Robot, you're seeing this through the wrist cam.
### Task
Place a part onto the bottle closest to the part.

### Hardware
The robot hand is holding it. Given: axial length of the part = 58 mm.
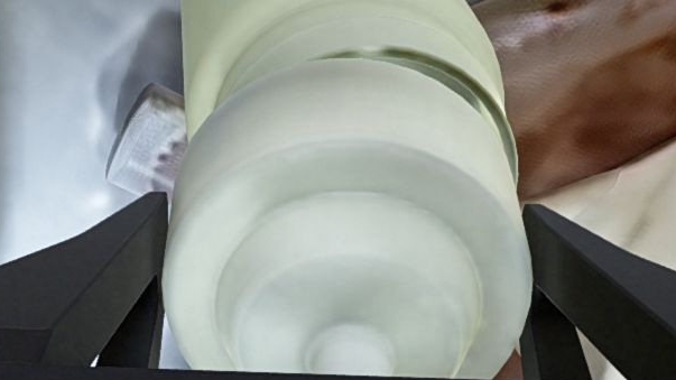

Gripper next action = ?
Swing the part's back end 6.5° right, pivoting on its leading end. Move the part 5.0 mm right. Then guide it straight on.
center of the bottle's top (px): (368, 189)
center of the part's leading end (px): (343, 212)
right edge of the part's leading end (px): (512, 174)
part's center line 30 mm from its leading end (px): (348, 327)
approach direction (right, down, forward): [-0.09, -0.46, 0.88]
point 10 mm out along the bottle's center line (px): (378, 219)
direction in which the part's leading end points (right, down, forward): [0.01, -0.51, 0.86]
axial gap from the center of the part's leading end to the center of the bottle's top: 5.2 mm
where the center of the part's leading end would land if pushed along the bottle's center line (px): (339, 197)
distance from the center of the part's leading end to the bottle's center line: 5.0 mm
